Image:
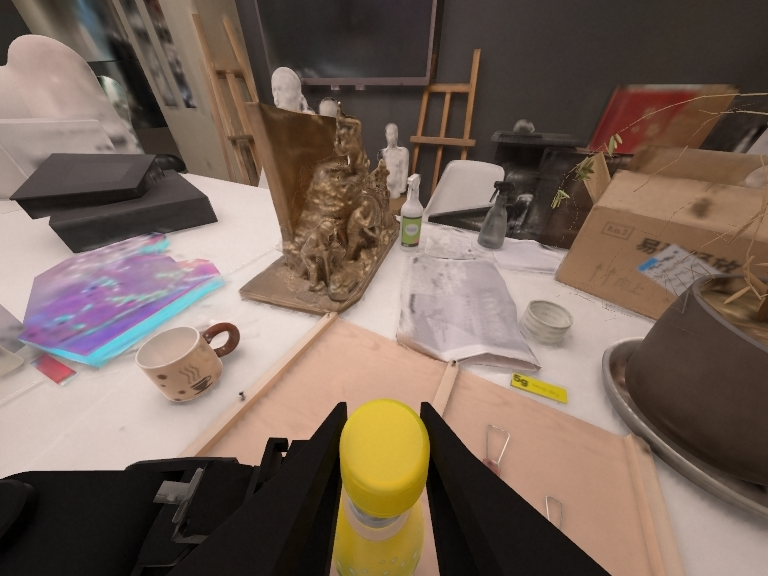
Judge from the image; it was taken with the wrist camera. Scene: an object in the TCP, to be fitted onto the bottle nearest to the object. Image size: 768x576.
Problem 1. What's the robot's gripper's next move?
Swing the object's upper end 6° toward the bottom of the picture, pivoting on its bottom. Shift the object 0.26 cm to the left. Then push it straight on.
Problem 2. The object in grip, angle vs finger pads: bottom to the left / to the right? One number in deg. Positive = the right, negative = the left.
0
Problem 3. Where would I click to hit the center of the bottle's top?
(377, 480)
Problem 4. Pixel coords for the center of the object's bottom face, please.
(384, 462)
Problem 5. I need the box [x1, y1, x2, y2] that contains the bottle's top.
[347, 446, 407, 521]
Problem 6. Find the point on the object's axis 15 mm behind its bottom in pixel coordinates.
(384, 441)
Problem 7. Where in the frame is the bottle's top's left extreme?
(347, 480)
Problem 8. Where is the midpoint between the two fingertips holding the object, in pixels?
(383, 414)
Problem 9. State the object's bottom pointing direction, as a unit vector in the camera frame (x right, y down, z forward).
[-0.01, 0.85, 0.53]
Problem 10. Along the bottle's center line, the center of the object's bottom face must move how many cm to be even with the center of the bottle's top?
Can't tell exactly when looking along the axis: roughly 1.80 to 3.20 cm. A look from the side would help.
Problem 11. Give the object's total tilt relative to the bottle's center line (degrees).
6°
